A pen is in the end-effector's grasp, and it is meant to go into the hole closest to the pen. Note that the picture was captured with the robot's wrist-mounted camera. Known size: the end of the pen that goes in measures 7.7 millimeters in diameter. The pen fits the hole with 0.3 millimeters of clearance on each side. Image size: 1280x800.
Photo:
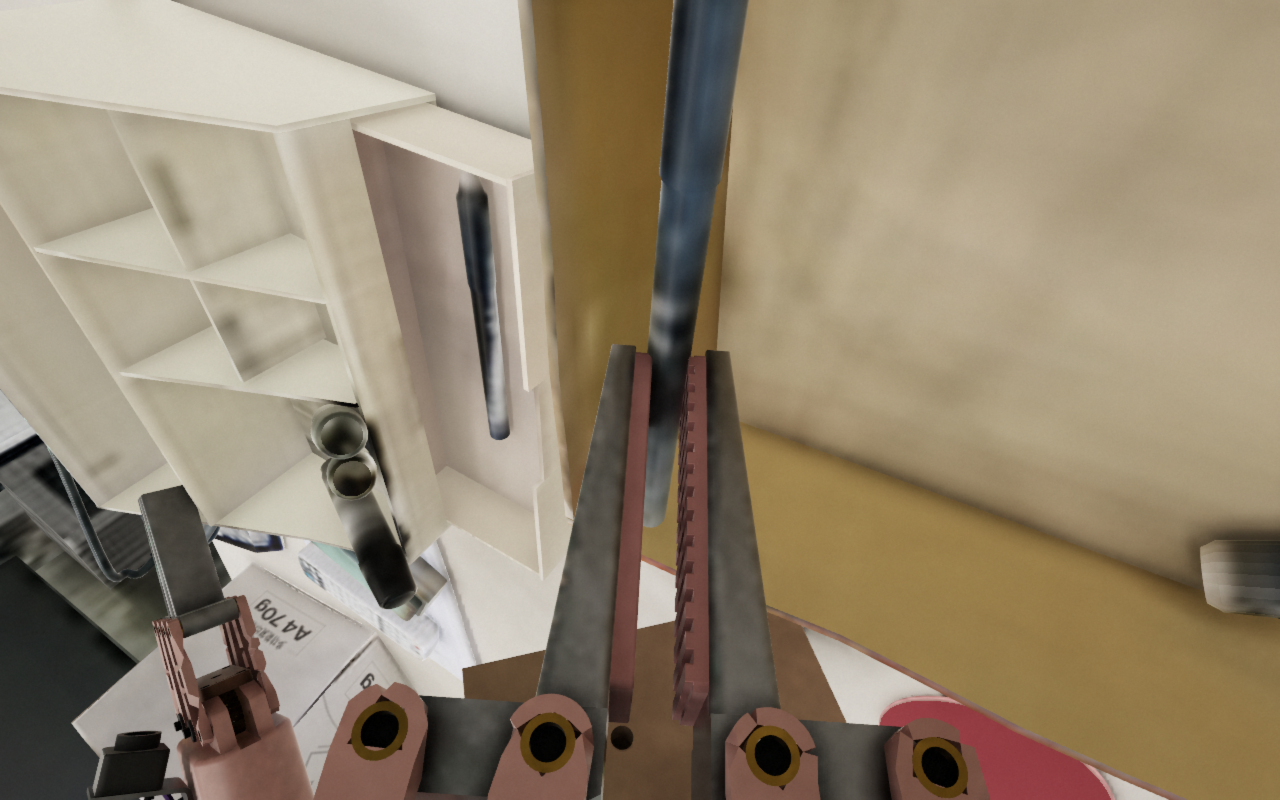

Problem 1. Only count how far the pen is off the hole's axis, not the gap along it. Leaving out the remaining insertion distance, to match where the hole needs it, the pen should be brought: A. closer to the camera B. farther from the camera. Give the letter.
A
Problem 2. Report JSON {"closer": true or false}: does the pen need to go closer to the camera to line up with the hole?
{"closer": true}
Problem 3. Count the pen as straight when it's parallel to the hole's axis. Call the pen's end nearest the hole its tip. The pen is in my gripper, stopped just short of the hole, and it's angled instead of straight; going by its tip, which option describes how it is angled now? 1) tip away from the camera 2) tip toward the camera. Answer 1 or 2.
1
